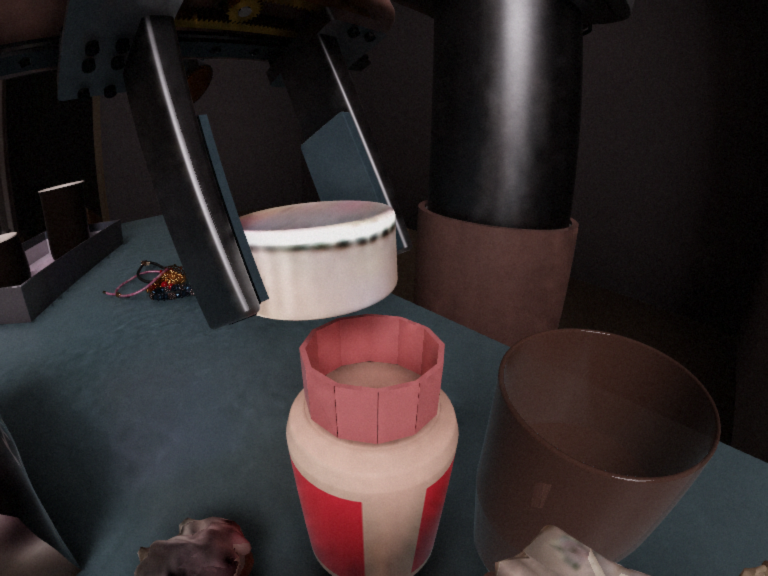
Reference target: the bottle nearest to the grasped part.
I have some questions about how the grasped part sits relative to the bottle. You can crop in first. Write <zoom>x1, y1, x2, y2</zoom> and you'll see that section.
<zoom>130, 90, 570, 530</zoom>
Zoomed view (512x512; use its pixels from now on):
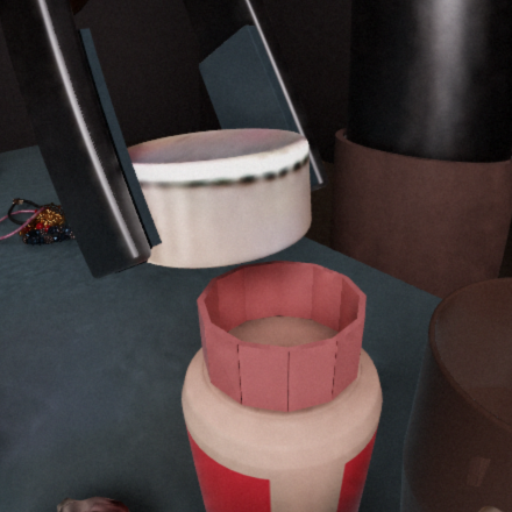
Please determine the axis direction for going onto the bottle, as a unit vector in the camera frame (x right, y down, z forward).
[-0.02, 0.92, 0.38]
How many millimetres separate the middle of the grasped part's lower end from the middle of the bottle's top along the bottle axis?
11 mm
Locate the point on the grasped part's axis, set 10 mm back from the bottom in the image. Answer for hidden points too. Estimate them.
[212, 184]
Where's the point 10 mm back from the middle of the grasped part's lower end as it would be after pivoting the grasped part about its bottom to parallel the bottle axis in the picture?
[215, 184]
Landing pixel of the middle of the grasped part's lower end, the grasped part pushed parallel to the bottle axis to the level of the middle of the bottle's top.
[219, 274]
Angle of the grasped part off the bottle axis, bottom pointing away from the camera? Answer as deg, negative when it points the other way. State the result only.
-2
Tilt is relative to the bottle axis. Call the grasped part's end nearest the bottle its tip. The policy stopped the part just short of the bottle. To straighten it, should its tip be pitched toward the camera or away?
Its tip should be pitched away from the camera.
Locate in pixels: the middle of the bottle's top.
[282, 298]
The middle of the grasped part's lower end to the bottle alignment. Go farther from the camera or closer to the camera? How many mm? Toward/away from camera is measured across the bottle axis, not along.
11 mm closer
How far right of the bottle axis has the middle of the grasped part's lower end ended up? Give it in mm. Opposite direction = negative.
-13
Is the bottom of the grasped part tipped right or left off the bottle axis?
right
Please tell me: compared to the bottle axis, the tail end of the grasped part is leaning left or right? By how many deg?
4 degrees left
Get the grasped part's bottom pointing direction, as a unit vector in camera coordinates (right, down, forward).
[0.05, 0.93, 0.36]
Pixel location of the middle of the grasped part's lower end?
[217, 229]
